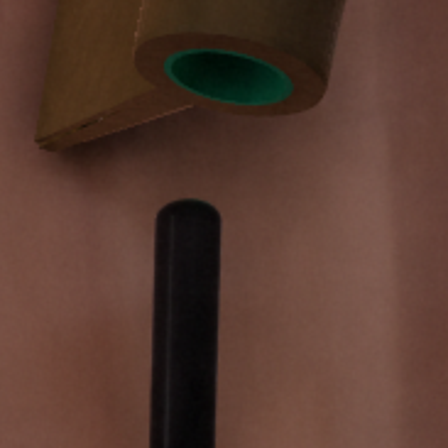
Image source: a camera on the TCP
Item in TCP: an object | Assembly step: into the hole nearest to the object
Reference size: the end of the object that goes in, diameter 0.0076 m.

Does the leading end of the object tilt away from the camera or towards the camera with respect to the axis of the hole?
towards
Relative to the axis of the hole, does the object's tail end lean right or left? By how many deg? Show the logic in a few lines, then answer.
Leading end at (188, 198)
20 mm back along its center line: (183, 390)
If it were straight, that would be at (151, 387)
The difference has a component of 32.5 px right
At about 9.09 px/mm, that's 32.5 / 9.09 = 3.6 mm
Its tail end leans asin(3.6 / 20) = 10° that way, so its leading end points left
So: right, 10°
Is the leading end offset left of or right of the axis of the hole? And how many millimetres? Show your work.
Leading end at (188, 198), hole at (228, 78)
Gap along the axis ≈ 12.3 mm
Pushed straight in, it lands at (213, 76)
Its miss has a component of 15.1 px left
Scale that way ≈ 9.67 px/mm
Offset = 15.1 / 9.67 = 1.6 mm
So: left, 1.6 mm
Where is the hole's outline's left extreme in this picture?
(170, 67)
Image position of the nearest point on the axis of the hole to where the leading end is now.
(203, 201)
